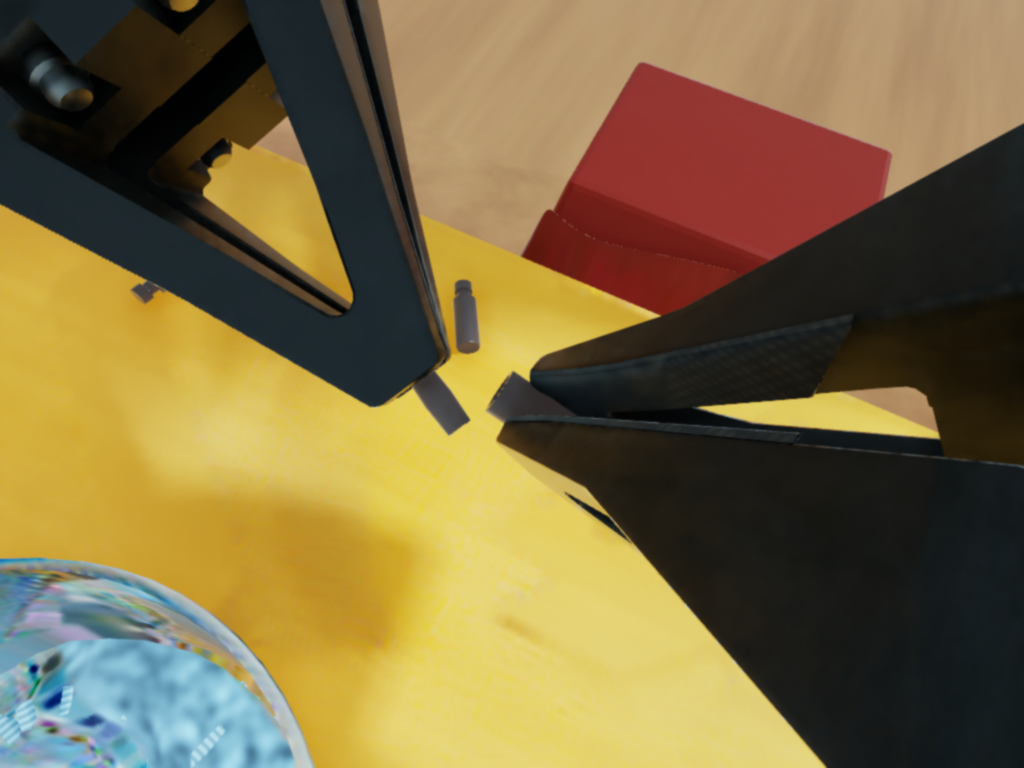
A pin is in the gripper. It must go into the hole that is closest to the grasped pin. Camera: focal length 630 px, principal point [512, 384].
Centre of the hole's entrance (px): [499, 390]
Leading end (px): [459, 428]
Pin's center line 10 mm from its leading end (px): [424, 380]
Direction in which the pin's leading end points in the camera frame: [0.60, 0.80, -0.05]
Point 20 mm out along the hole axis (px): [400, 324]
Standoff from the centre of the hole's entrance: 2.1 mm
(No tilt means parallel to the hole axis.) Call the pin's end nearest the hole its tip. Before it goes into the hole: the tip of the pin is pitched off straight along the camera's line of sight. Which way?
Toward the lens
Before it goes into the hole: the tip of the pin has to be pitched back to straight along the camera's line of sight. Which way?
Away from the lens
